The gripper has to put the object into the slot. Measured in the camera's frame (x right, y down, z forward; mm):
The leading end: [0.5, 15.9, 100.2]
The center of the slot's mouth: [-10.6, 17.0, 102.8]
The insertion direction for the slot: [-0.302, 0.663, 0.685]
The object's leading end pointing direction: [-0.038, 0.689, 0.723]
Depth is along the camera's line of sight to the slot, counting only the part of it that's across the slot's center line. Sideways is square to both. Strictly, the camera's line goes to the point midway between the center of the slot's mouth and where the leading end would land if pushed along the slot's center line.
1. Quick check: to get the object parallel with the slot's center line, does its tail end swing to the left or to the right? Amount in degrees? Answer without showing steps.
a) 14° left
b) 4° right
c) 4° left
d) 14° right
d
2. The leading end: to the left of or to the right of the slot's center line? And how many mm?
9.5 mm right
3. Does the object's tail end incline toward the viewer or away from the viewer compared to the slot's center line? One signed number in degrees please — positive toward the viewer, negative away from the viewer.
6
